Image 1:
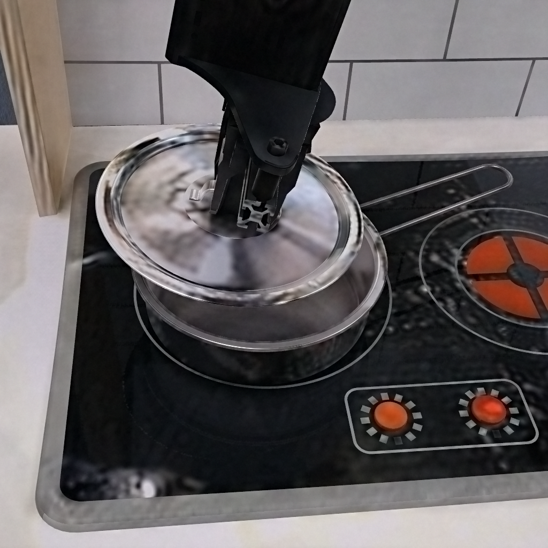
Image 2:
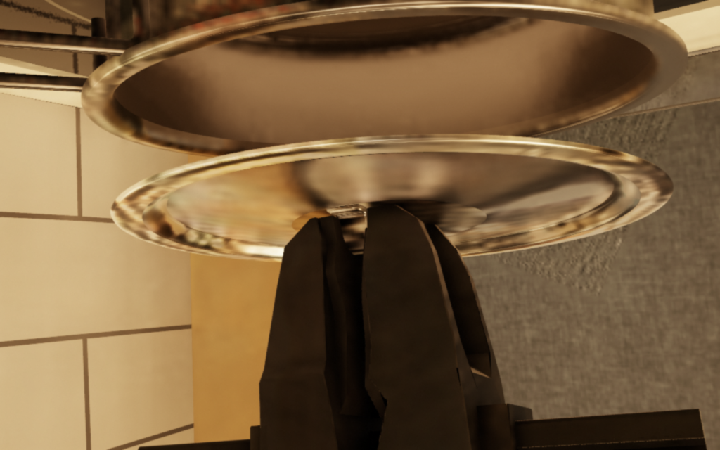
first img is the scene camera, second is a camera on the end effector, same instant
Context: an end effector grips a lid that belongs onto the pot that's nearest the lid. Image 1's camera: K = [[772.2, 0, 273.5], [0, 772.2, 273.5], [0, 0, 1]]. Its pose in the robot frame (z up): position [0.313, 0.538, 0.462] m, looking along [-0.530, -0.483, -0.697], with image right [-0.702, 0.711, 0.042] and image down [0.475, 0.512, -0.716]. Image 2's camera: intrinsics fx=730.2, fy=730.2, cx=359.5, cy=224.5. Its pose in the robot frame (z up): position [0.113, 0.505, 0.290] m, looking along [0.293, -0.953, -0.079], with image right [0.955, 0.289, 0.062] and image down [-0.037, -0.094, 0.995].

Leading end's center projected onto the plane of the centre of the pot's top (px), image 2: [383, 127]
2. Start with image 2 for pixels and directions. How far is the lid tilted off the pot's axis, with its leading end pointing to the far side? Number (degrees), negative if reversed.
7.3
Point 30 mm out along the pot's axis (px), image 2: [392, 284]
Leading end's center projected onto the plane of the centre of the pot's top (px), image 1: [231, 241]
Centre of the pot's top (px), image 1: [259, 250]
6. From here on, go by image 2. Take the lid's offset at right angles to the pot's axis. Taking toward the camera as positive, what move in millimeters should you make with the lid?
12 mm
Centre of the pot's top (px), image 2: [381, 113]
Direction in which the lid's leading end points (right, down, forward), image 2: [-0.03, -0.98, 0.20]
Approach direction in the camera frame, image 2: [-0.06, -0.99, 0.08]
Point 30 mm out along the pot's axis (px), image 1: [262, 189]
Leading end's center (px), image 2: [388, 206]
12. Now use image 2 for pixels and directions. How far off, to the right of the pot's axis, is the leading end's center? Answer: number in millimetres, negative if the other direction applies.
0
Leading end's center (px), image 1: [231, 210]
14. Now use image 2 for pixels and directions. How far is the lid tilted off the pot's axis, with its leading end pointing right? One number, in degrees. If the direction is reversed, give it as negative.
1.3
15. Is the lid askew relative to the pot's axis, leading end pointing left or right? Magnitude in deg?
Right, 1.3 degrees
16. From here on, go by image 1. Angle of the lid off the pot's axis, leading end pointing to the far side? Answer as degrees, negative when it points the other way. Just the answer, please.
2.1
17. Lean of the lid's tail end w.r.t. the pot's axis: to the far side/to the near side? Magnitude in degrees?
Near side, 2.1 degrees
